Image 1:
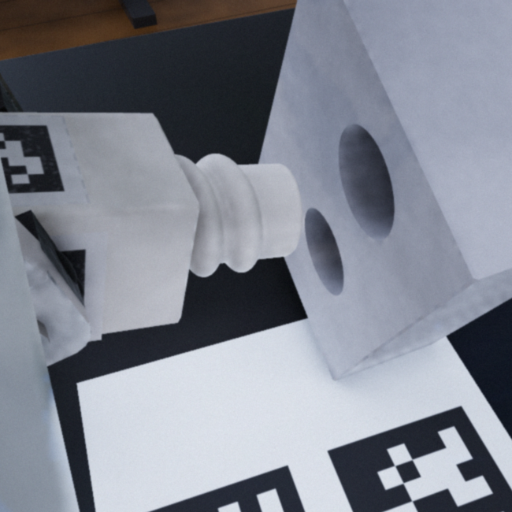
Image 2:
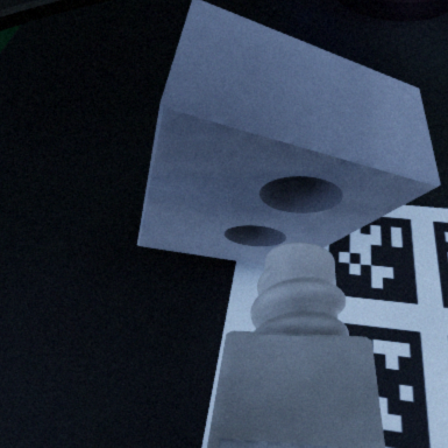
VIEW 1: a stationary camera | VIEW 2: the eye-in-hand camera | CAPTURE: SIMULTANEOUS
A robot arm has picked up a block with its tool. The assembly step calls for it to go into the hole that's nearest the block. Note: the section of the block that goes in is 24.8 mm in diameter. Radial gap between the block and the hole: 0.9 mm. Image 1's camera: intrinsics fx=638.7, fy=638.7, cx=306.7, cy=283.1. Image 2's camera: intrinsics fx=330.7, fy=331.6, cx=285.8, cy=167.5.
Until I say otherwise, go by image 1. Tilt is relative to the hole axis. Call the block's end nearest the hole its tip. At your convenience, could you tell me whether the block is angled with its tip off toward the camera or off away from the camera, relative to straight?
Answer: Away
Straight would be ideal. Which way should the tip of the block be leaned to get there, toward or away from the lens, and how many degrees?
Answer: Toward the lens, 10°
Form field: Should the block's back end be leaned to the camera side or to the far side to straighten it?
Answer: The back end should be leaned 10° to the far side.
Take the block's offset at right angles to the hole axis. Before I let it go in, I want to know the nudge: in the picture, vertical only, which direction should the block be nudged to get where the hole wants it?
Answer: Up
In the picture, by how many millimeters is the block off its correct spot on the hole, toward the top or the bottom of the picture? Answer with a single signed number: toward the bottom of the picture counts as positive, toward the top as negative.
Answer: +0.7 mm
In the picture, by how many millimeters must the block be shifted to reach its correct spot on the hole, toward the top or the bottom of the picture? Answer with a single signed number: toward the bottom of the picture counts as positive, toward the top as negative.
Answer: -0.7 mm
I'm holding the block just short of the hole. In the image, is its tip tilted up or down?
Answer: Down
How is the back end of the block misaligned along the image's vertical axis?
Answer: Tilted up
